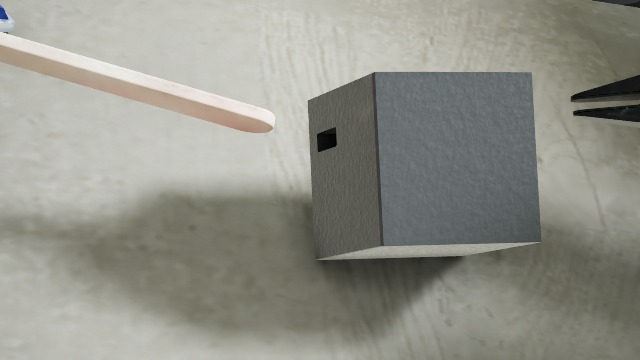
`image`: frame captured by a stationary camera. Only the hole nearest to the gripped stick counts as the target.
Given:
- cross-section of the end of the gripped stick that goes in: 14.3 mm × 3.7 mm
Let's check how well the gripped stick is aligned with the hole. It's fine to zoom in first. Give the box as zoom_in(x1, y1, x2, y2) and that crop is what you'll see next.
zoom_in(80, 30, 410, 360)
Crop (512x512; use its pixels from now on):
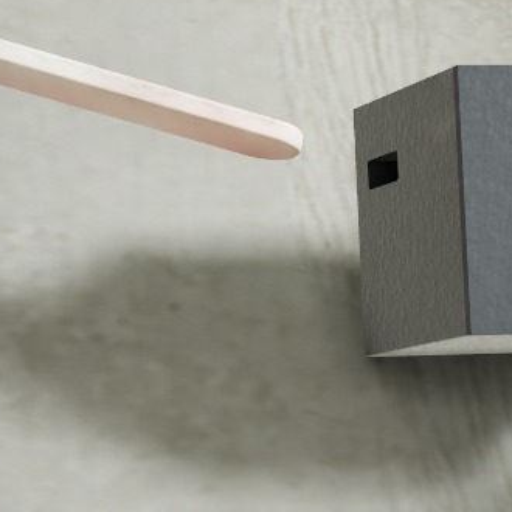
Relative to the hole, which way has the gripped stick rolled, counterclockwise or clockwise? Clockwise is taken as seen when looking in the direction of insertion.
counterclockwise
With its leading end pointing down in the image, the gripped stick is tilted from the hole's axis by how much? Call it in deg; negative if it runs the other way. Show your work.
Leading end at (297, 148)
50 mm back along its center line: (33, 72)
If it were straight, that would be at (20, 149)
The difference has a component of 77.2 px up in the image
At about 5.85 px/mm, that's 77.2 / 5.85 = 13.2 mm
Its back end leans asin(13.2 / 50) = 15° that way, so its leading end points down in the image
Answer: 15
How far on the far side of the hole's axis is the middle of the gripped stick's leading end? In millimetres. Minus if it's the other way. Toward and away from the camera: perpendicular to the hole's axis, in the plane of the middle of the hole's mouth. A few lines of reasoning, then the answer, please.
Leading end at (297, 148), hole at (382, 170)
Gap along the axis ≈ 16.9 mm
Pushed straight in, it lands at (388, 147)
Its miss has a component of 5.4 px toward the camera
Scale that way ≈ 1.89 px/mm
Offset = 5.4 / 1.89 = 2.9 mm
Answer: -2.9
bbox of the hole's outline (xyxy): [367, 150, 398, 190]
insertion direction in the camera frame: [0.94, -0.01, 0.33]
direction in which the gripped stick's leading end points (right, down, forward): [0.89, 0.25, 0.38]
